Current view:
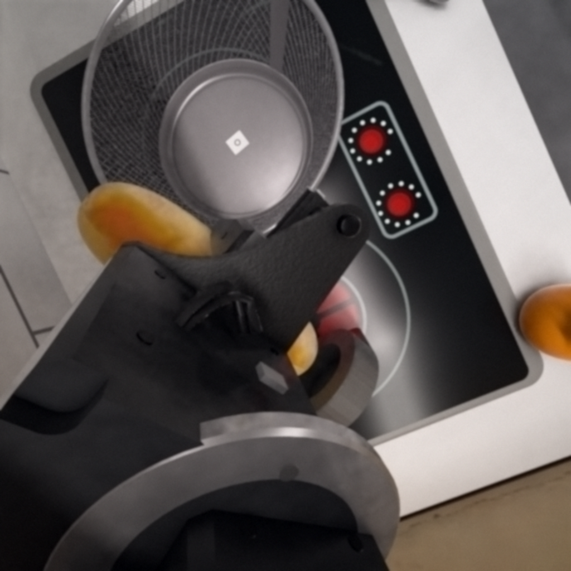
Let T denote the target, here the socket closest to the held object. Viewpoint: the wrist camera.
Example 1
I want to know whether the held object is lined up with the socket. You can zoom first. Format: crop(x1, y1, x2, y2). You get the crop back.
crop(90, 210, 370, 490)
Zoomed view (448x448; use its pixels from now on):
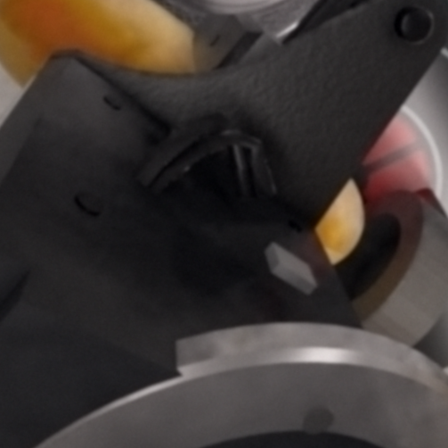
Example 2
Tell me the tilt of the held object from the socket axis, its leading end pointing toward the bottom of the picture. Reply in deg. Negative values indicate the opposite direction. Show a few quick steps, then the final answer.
Leading end at [347, 243]
50 mm back along its center line: [204, 133]
If it were straight, that would be at [204, 133]
The difference has a component of 0.2 px toward the bottom of the picture
At about 4.01 px/mm, that's 0.2 / 4.01 = 0.0 mm
Its tail end leans asin(0.0 / 50) = 0° that way
=> 0
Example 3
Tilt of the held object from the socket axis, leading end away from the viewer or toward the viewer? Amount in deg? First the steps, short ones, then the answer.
If it were straight, the held object would be seen about 64° from end-on
It's seen about 63° from end-on
Its tail end leans 64 - 63 = 1° toward the viewer, so its leading end points away from the viewer
=> away, 1°
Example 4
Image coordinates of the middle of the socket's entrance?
[362, 256]
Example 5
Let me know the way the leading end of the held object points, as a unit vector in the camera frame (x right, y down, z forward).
[0.74, 0.61, 0.28]
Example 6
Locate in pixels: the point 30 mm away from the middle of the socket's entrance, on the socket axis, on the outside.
[281, 194]
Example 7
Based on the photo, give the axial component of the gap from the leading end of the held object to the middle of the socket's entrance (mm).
6.1 mm
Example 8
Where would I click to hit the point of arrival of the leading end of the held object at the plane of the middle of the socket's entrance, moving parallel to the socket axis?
[363, 255]
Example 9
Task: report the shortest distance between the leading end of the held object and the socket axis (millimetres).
0.4 mm
